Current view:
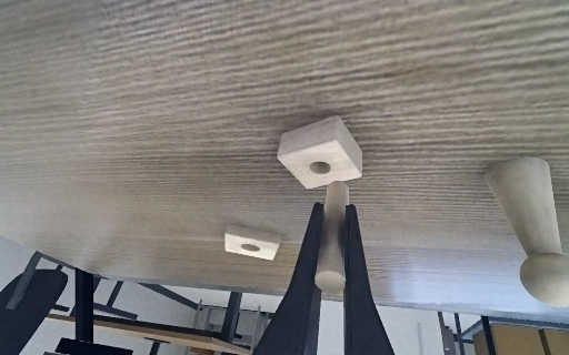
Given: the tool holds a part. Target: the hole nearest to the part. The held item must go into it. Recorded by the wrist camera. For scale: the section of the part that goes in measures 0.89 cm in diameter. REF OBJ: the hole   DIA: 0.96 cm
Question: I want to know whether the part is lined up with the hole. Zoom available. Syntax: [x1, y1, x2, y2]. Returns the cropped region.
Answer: [240, 110, 390, 260]
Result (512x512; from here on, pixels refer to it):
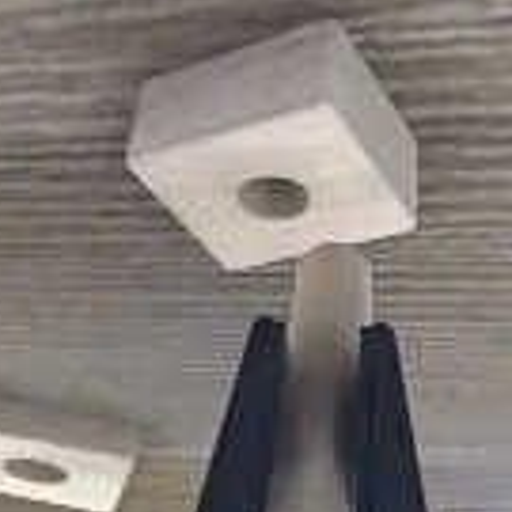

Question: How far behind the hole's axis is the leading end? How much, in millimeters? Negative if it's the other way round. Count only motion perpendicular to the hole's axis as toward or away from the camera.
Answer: -5

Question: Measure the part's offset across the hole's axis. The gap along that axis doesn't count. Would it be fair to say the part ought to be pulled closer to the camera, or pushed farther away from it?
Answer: pushed

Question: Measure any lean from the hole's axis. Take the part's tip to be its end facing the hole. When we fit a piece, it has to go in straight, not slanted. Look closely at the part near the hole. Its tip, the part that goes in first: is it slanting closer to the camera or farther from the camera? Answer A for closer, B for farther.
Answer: B

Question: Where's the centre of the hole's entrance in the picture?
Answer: (272, 200)

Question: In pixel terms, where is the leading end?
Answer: (334, 270)

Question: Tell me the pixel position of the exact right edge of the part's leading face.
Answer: (371, 274)

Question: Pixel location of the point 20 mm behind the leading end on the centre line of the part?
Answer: (327, 372)

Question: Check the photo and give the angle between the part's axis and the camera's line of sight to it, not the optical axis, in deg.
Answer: 33 degrees

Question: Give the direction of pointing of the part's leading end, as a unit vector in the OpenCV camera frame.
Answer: [0.19, -0.51, 0.84]

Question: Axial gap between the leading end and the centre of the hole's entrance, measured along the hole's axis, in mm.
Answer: 14 mm

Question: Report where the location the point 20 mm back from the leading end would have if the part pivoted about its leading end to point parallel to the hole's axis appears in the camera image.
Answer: (325, 421)

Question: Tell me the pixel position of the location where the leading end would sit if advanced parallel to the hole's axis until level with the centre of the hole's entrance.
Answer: (339, 182)
